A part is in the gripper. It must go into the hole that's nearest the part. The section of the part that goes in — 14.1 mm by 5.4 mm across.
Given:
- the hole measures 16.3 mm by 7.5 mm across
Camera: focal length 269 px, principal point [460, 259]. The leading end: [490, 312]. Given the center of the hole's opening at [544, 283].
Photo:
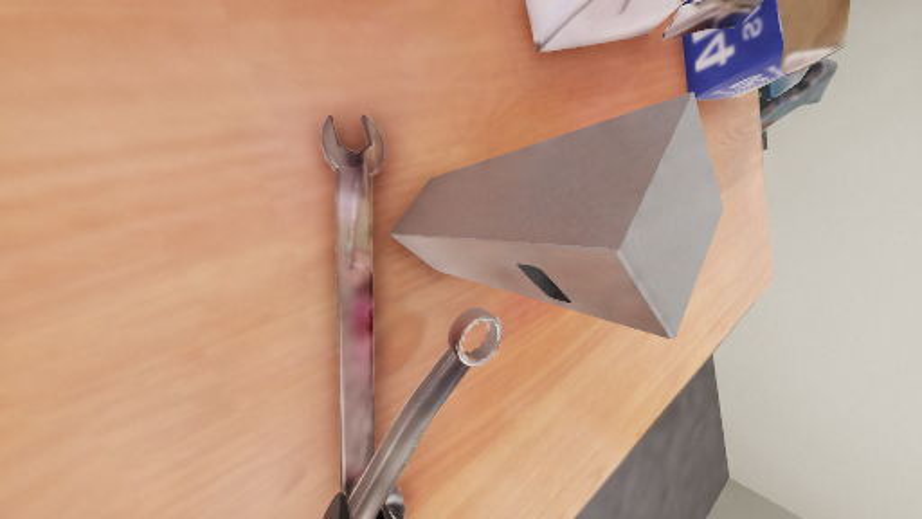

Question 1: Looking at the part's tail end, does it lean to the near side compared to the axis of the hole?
No
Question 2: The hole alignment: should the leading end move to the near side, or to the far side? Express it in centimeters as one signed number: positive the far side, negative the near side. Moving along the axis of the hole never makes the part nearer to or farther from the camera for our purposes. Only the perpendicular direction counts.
-0.59
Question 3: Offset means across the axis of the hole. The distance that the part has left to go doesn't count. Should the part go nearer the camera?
Yes
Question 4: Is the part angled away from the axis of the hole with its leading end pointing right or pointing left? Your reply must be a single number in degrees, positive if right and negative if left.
+1
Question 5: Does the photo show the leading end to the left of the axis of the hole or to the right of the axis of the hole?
Left
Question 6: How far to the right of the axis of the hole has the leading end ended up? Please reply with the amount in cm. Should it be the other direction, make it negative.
-0.79
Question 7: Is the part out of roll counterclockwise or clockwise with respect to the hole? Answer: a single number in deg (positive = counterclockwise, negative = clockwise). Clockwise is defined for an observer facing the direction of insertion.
-2
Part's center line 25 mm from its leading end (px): [438, 402]
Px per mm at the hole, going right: 4.4
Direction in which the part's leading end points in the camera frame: [0.52, -0.84, 0.13]
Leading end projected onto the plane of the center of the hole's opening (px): [512, 274]
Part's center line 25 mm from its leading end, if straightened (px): [437, 405]
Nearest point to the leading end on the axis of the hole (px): [521, 326]
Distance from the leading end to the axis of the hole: 0.98 cm
